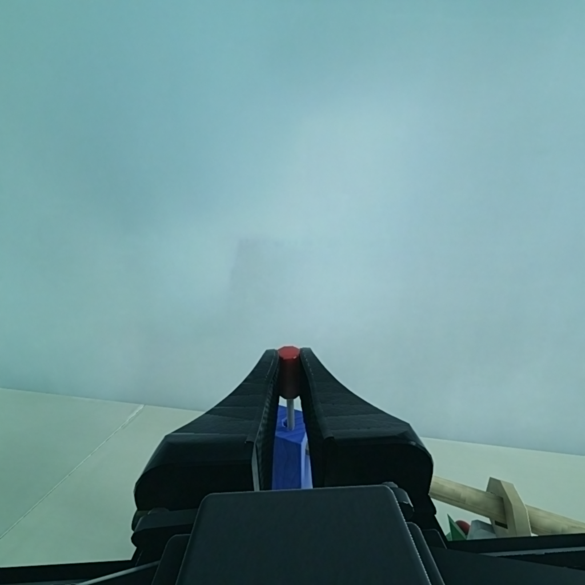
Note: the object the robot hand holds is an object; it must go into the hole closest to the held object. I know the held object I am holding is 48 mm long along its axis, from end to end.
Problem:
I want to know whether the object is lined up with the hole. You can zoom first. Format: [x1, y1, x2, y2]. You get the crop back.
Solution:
[240, 370, 340, 470]
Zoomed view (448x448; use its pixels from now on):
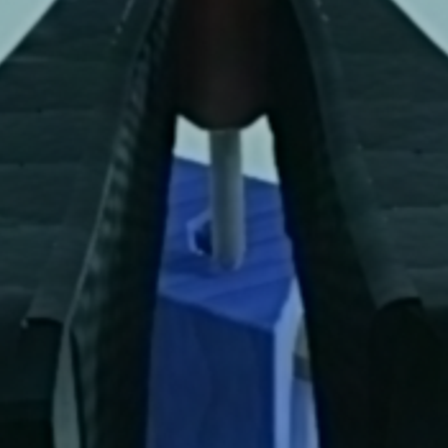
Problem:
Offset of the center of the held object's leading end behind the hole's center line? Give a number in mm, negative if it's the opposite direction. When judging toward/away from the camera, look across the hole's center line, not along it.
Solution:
-6.5
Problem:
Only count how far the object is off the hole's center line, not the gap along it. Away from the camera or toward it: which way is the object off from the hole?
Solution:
toward
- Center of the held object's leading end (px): (229, 265)
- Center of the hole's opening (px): (216, 232)
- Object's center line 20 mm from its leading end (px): (224, 127)
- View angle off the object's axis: 45°
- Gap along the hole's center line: 1.2 mm
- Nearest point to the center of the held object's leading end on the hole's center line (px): (216, 224)
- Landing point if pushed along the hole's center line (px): (229, 274)
